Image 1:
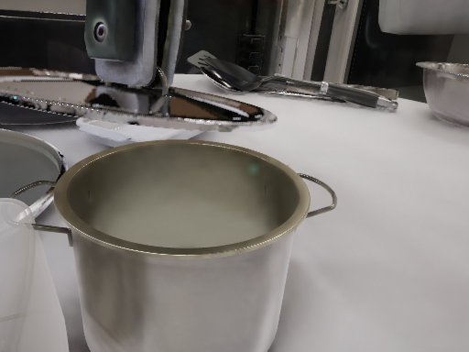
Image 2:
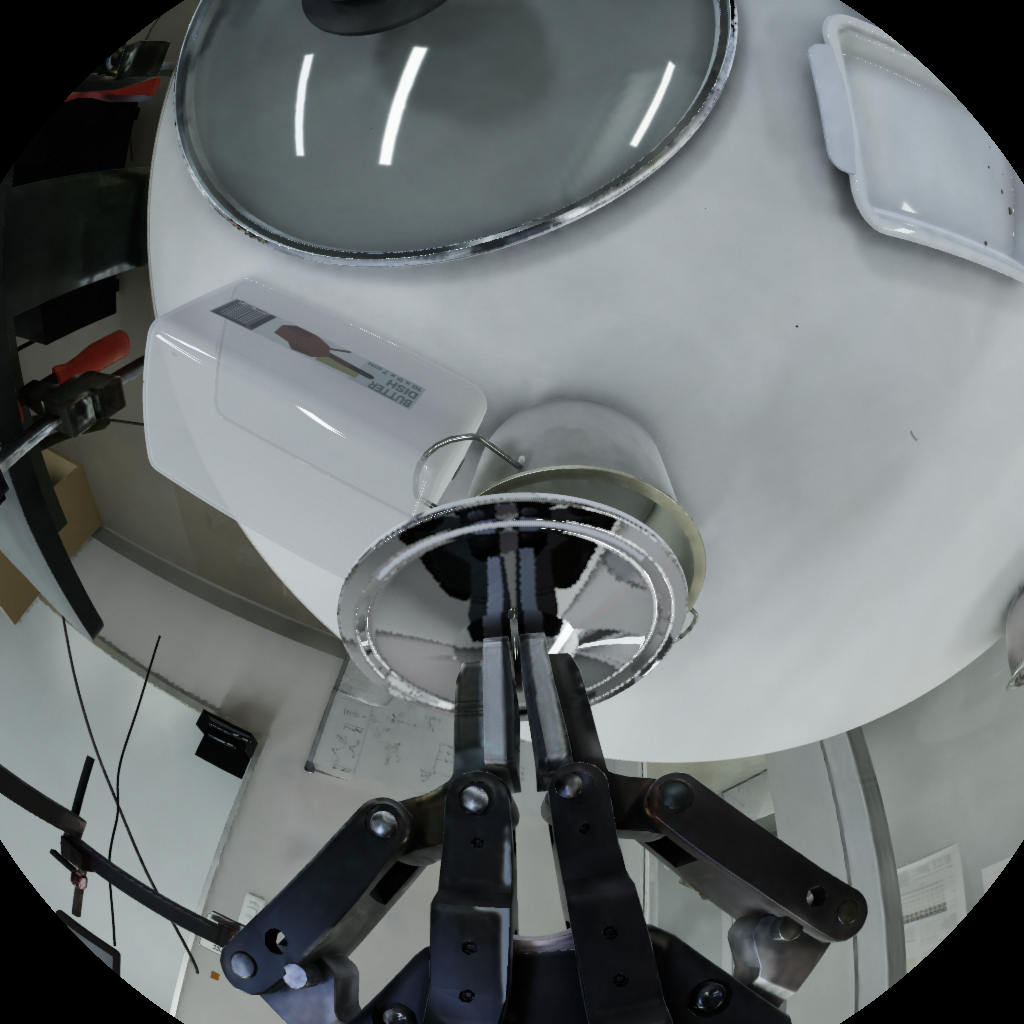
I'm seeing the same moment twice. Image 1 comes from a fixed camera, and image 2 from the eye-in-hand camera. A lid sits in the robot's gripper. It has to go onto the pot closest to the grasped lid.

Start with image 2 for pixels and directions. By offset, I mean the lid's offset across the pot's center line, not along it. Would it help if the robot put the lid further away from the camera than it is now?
Yes
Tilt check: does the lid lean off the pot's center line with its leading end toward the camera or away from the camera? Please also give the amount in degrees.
0 deg
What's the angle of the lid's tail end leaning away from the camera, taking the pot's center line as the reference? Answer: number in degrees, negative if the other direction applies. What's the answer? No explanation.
0
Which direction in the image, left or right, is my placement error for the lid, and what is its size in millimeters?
Left, 16.4 mm
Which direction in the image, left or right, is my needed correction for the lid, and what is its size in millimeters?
Right, 16.4 mm
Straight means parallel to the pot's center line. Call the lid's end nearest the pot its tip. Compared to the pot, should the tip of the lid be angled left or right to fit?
Right.
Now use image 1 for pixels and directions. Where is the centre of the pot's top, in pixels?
x=188, y=179
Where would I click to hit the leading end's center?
x=134, y=100
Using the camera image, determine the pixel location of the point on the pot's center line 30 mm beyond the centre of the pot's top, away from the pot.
x=190, y=106
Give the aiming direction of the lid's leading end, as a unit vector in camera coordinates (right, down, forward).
[-0.17, 0.95, 0.28]
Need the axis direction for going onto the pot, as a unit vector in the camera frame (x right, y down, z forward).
[-0.08, 0.91, 0.42]
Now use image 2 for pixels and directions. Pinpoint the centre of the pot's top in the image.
x=570, y=587
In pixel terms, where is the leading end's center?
x=515, y=638
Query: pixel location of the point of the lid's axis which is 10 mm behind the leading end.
x=517, y=667
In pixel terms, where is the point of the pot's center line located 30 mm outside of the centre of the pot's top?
x=569, y=657
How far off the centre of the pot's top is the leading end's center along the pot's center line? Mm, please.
32.5 mm
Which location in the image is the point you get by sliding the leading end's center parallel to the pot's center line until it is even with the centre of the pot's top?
x=525, y=561
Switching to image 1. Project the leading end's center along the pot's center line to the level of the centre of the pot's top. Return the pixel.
x=137, y=183
